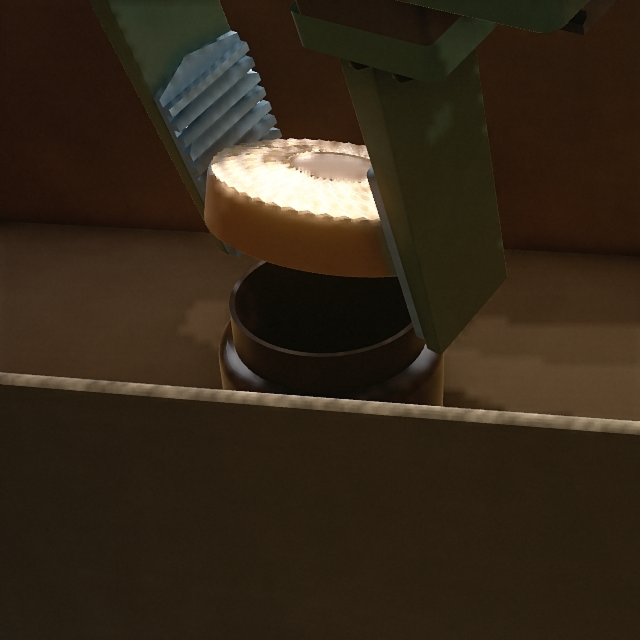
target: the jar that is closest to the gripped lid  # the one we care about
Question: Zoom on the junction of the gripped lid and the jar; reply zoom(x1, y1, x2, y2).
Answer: zoom(150, 80, 520, 450)
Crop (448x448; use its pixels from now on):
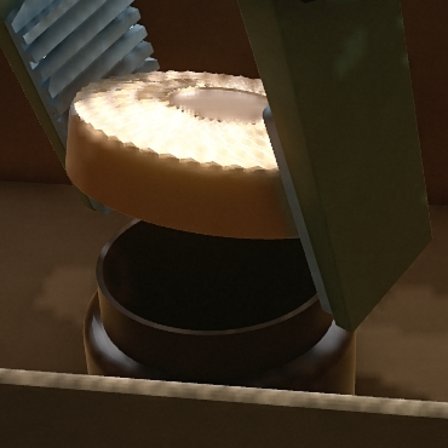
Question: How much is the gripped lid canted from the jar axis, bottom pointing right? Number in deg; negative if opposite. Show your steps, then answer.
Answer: Bottom at (220, 179)
10 mm back along its center line: (226, 125)
If it were straight, that would be at (217, 129)
The difference has a component of 9.6 px right
At about 5.76 px/mm, that's 9.6 / 5.76 = 1.7 mm
Its back end leans asin(1.7 / 10) = 10° that way, so its bottom points left
Final answer: -10
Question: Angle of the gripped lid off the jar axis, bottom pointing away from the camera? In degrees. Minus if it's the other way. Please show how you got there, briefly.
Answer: If it were straight, the gripped lid would be seen about 59° from end-on
It's seen about 71° from end-on
Its back end leans 71 - 59 = 12° away from the camera, so its bottom points towards the camera
Final answer: -12
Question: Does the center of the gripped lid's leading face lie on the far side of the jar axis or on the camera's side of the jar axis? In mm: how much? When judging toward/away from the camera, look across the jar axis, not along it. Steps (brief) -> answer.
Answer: Bottom at (220, 179), jar at (215, 261)
Gap along the axis ≈ 22.4 mm
Pushed straight on, it lands at (225, 282)
Its miss has a component of 21.3 px towards the camera
Scale that way ≈ 2.99 px/mm
Offset = 21.3 / 2.99 = 7.1 mm
Final answer: Camera's side, 7.1 mm
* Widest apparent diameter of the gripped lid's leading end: 309 px
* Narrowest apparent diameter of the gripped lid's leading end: 103 px
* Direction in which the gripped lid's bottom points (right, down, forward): [-0.11, 0.90, 0.41]
